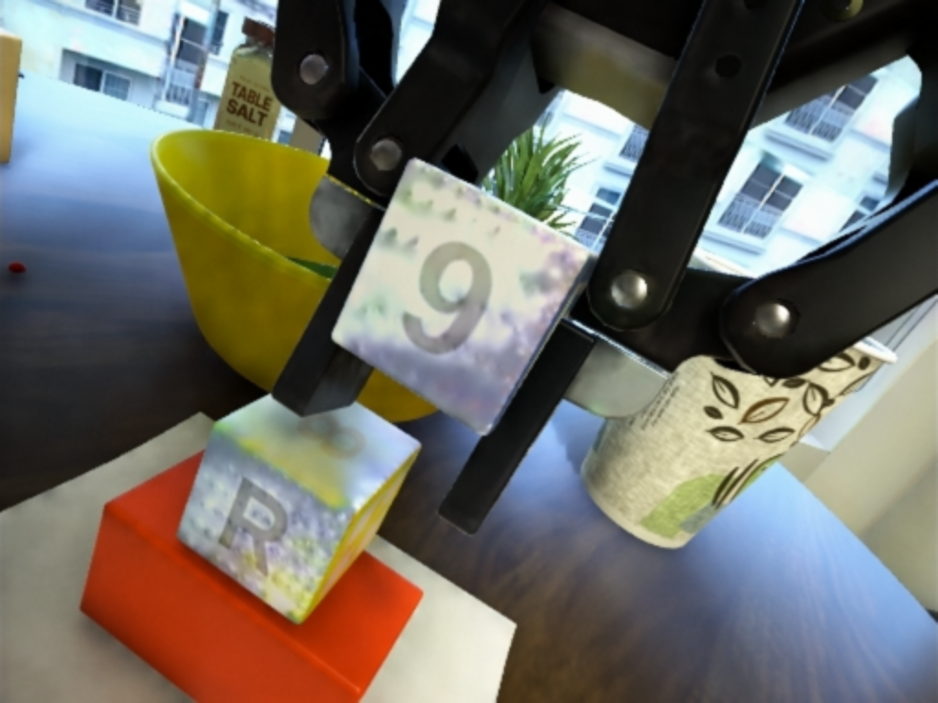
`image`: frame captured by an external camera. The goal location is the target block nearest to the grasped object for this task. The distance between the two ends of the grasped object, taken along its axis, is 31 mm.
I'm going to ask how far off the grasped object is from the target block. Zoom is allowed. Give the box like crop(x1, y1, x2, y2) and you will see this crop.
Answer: crop(120, 143, 680, 703)
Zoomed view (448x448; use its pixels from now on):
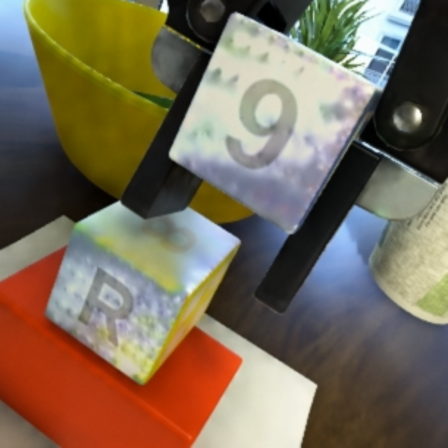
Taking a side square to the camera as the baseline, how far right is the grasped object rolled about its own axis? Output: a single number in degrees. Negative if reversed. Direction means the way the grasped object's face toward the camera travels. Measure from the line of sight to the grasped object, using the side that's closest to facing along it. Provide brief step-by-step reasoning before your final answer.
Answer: Across its leading end, its midline runs from (201, 149) to (311, 219)
Square to the camera, that would run from (194, 152) to (313, 214)
So it's rolled about 14° left
Final answer: -14
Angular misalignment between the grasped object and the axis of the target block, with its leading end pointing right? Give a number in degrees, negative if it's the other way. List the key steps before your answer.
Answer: Leading end at (254, 183)
30 mm back along its center line: (319, 59)
If it were straight, that would be at (316, 59)
The difference has a component of 4.6 px right
At about 5.02 px/mm, that's 4.6 / 5.02 = 0.9 mm
Its upper end leans asin(0.9 / 30) = 2° that way, so its leading end points left
Final answer: -2
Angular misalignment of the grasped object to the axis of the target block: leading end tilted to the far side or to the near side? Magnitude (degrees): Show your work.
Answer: If it were straight, the grasped object would be seen about 64° from end-on
It's seen about 71° from end-on
Its upper end leans 71 - 64 = 7° to the far side, so its leading end points to the near side
Final answer: near side, 7 deg
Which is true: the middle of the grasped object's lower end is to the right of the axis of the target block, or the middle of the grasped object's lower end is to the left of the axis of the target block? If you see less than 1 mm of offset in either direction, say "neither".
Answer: right
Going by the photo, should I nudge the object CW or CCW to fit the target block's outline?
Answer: Nudge it 3° CCW.
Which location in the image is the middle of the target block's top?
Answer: (167, 231)
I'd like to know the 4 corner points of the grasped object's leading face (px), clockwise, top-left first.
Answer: (164, 156), (228, 144), (326, 204), (291, 239)
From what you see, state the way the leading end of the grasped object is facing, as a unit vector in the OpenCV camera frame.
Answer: [-0.45, 0.85, 0.27]
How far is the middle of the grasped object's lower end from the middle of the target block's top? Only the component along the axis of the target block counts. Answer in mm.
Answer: 21.1 mm
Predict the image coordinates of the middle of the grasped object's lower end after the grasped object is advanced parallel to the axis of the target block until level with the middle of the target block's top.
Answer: (218, 254)
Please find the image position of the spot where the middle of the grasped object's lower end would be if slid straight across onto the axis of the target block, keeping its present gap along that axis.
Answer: (198, 157)
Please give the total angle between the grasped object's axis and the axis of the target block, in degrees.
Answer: 7 deg
